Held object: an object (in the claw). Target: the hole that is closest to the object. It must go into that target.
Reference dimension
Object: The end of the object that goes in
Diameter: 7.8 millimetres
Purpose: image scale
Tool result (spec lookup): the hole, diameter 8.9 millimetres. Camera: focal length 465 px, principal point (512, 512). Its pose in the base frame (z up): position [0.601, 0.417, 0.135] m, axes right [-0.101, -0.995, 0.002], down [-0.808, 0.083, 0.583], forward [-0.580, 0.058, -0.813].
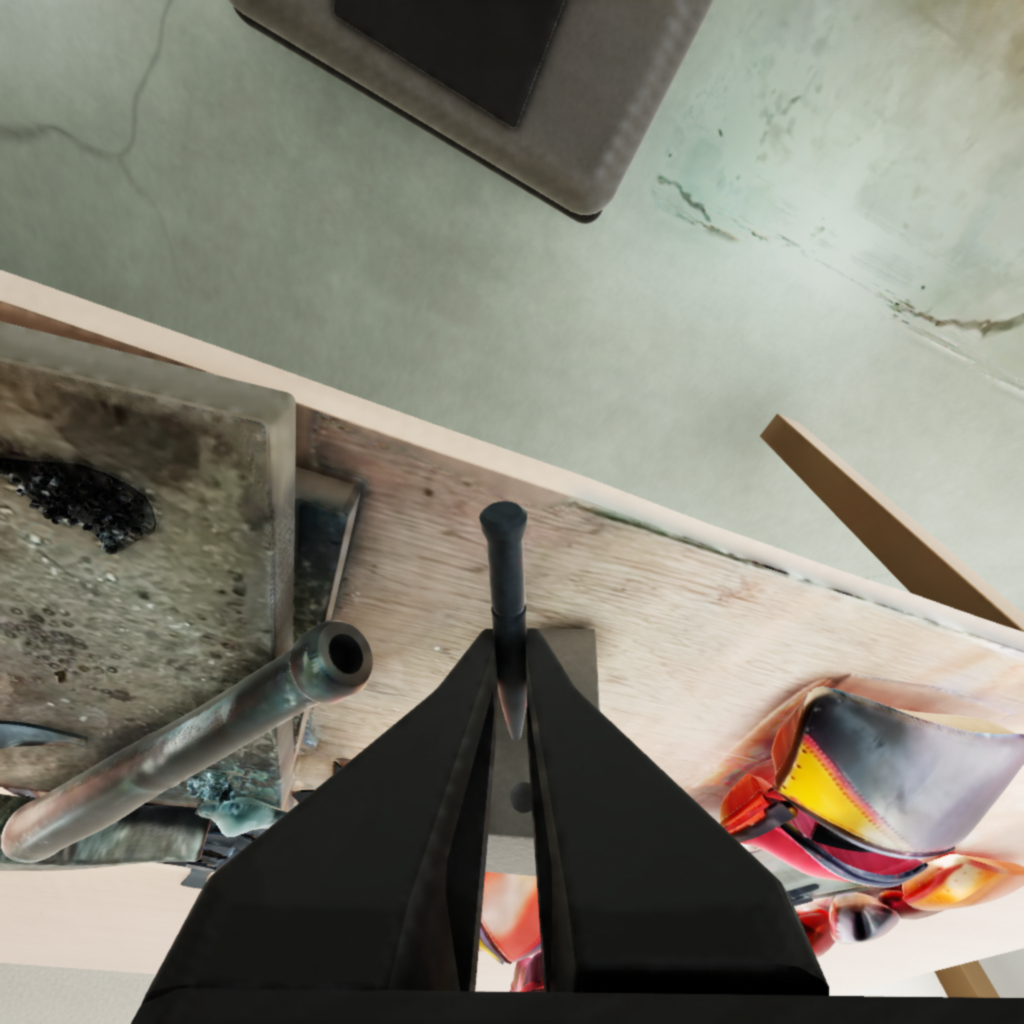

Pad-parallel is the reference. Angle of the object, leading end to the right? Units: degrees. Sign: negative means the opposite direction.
1
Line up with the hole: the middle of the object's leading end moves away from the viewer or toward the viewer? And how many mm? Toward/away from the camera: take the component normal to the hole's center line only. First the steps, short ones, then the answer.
Leading end at (516, 735), hole at (524, 797)
Gap along the axis ≈ 29.4 mm
Pushed straight in, it lands at (524, 783)
Its miss has a component of 12.7 px away from the viewer
Scale that way ≈ 3.33 px/mm
Offset = 12.7 / 3.33 = 3.8 mm
=> toward, 3.8 mm
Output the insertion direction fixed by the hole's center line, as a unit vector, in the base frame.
[-1.00, 0.00, 0.00]
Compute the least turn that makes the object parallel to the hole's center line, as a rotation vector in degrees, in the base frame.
[0, 0, 4]
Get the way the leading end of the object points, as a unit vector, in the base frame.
[-1.00, 0.07, 0.01]
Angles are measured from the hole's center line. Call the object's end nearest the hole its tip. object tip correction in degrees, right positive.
4
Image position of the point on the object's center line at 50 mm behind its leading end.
(509, 614)
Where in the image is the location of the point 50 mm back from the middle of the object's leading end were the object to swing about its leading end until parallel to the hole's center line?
(494, 616)
